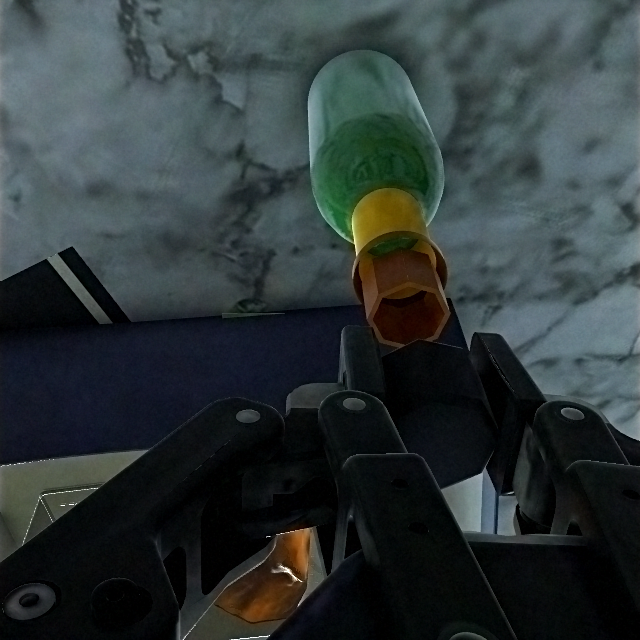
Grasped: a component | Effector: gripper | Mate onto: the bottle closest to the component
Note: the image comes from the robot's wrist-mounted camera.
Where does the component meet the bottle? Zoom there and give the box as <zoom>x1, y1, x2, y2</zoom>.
<zoom>280, 210, 600, 530</zoom>
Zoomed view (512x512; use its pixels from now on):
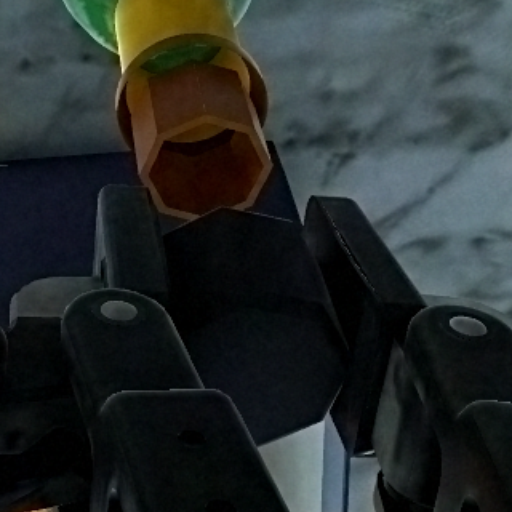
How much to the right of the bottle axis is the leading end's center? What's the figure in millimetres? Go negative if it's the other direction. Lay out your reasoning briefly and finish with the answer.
Leading end at [226, 279], bottle at [206, 171]
Gap along the axis ≈ 28.3 mm
Pushed straight on, it lands at [201, 166]
Its miss has a component of 3.4 px left
Scale that way ≈ 6.12 px/mm
Offset = 3.4 / 6.12 = 0.6 mm
=> -0.6
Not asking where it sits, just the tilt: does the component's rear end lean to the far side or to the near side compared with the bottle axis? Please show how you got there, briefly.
If it were straight, the component would be seen about 41° from end-on
It's seen about 38° from end-on
Its rear end leans 41 - 38 = 3° to the near side, so its leading end points to the far side
=> near side
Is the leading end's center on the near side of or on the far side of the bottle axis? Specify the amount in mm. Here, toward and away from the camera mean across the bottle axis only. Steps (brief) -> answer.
Leading end at [226, 279], bottle at [206, 171]
Gap along the axis ≈ 28.3 mm
Pushed straight on, it lands at [201, 166]
Its miss has a component of 5.1 px to the near side
Scale that way ≈ 4.93 px/mm
Offset = 5.1 / 4.93 = 1.0 mm
=> near side, 1.0 mm
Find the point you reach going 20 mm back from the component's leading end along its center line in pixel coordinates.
[249, 371]
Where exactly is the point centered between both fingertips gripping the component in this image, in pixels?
[216, 248]
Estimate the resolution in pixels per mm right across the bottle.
6.1
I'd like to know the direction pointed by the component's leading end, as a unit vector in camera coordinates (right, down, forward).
[-0.02, -0.52, 0.85]
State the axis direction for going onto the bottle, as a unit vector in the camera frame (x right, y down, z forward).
[-0.03, -0.58, 0.82]
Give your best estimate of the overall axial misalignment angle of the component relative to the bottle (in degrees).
4°
